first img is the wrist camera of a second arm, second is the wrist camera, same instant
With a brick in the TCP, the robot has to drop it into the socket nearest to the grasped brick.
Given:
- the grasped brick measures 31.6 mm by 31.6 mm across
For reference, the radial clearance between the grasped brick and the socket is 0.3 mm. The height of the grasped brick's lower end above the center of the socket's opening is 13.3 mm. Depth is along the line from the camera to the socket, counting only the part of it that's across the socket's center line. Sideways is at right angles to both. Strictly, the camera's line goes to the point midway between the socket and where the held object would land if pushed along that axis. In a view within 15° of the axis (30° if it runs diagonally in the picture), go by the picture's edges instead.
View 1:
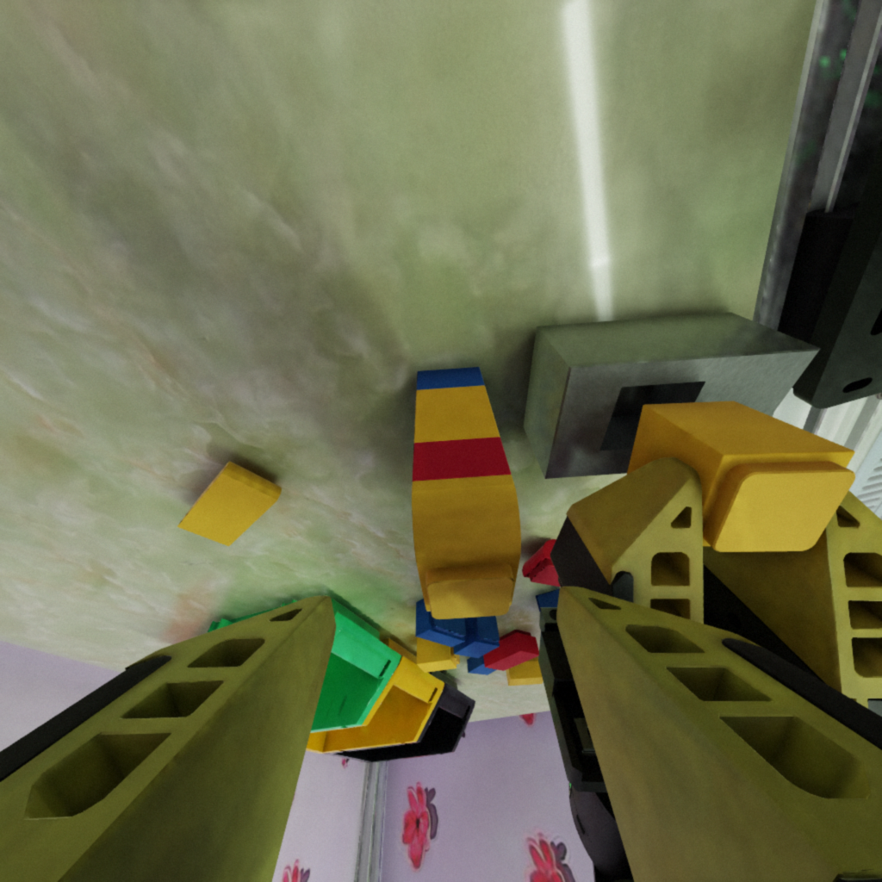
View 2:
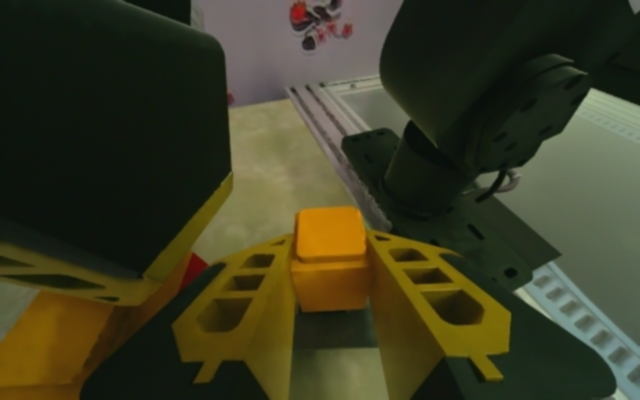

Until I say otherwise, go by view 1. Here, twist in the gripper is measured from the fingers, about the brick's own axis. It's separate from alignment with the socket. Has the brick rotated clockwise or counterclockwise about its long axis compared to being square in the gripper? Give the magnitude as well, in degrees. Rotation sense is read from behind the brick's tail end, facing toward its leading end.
1° counterclockwise

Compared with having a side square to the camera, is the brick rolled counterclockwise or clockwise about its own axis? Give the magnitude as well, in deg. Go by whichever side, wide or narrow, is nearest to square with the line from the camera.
36° counterclockwise

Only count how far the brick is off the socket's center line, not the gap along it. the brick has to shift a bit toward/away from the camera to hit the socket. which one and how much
toward, 4 mm

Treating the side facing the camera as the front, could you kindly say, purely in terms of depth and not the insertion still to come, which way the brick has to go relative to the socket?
Toward the front

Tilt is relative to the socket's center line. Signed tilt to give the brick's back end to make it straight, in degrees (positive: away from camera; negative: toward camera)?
+12°

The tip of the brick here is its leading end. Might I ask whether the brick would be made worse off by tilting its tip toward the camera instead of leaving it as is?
No

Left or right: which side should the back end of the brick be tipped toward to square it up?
Left
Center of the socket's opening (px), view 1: (648, 418)
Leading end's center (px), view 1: (676, 441)
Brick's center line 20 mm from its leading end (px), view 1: (714, 468)
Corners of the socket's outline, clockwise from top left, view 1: (621, 387), (705, 381), (671, 445), (599, 450)
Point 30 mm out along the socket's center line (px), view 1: (697, 469)
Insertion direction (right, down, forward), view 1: [-0.04, -0.63, 0.78]
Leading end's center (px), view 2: (331, 280)
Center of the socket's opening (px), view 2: (322, 283)
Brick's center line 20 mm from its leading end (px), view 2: (330, 259)
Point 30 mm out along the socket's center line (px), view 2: (325, 267)
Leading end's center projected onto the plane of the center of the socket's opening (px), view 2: (329, 286)
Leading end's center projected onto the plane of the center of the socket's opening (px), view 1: (656, 421)
